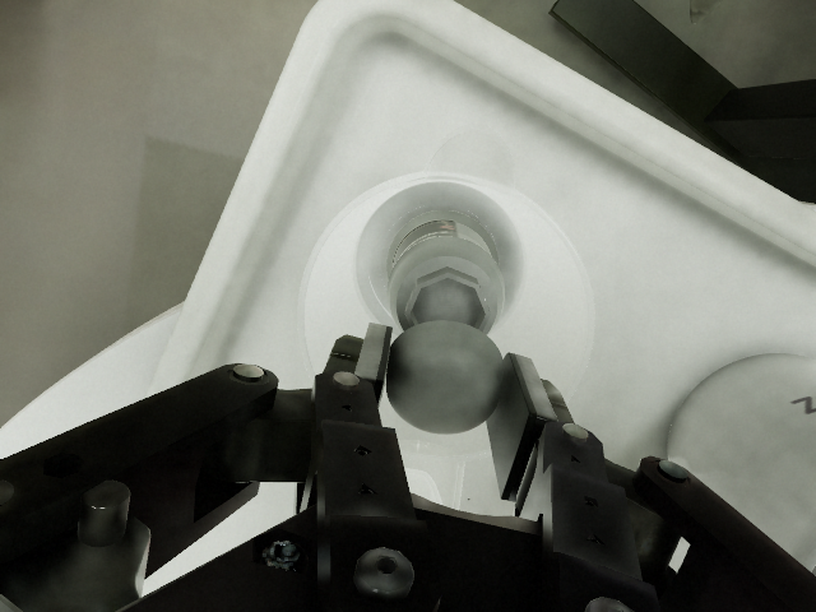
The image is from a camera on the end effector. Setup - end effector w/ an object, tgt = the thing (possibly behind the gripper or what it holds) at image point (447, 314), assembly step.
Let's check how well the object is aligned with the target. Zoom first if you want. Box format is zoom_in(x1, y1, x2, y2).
zoom_in(310, 210, 560, 460)
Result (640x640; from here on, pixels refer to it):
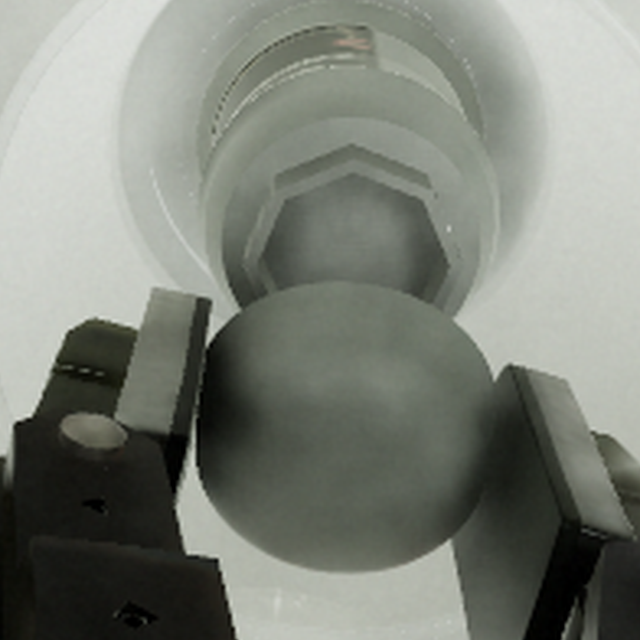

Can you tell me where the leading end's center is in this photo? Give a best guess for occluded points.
x=344, y=404

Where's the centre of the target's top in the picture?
x=352, y=266

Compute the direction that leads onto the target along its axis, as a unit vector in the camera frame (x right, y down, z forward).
[0.03, -0.27, 0.96]

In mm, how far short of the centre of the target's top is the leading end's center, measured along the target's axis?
21.7 mm

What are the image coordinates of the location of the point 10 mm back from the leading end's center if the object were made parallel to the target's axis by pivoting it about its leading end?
x=347, y=442

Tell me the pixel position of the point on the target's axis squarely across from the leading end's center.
x=359, y=328

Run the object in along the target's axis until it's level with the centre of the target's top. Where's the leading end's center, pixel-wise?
x=339, y=335

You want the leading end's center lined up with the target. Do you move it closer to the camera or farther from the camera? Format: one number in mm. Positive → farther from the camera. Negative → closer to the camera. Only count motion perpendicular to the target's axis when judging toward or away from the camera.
-8.1

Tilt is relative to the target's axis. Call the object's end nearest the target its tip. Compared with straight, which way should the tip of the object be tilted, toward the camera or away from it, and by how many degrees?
Away from the camera, 18°

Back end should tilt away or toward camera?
toward

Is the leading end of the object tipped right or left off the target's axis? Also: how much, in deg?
6° right

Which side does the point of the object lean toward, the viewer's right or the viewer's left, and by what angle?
The viewer's right, 6°
